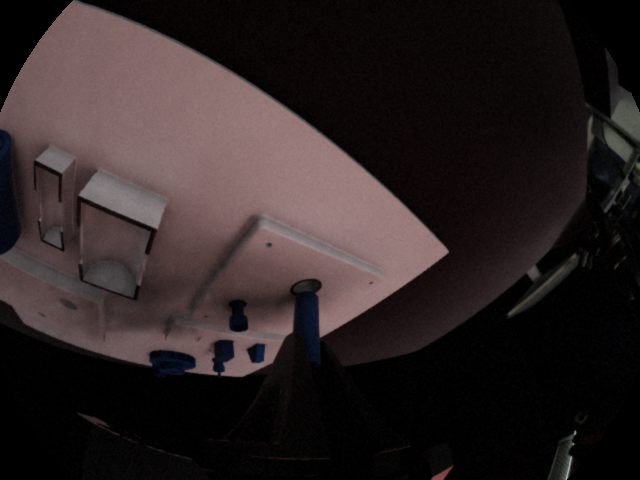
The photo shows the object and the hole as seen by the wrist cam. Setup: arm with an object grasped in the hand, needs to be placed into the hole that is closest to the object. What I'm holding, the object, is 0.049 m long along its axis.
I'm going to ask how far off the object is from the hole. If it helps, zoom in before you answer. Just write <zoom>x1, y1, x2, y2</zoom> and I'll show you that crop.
<zoom>260, 250, 380, 370</zoom>
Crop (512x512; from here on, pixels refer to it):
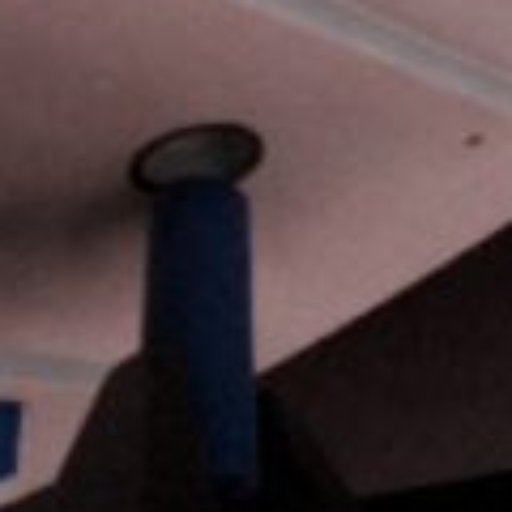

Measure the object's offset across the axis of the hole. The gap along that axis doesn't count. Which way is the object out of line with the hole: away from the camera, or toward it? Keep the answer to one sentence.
It is out of line away from the camera.

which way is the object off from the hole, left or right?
left

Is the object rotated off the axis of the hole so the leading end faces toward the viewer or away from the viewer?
Away

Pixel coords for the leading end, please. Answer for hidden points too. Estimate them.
[199, 205]

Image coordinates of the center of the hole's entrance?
[196, 162]

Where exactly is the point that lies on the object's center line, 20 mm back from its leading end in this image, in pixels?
[197, 312]

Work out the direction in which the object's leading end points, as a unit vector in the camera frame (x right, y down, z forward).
[-0.03, -0.62, 0.79]

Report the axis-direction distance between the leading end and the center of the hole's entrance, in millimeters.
5.4

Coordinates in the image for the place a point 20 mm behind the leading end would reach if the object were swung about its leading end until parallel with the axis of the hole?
[226, 320]

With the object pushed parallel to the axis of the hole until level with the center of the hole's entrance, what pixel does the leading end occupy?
[192, 177]
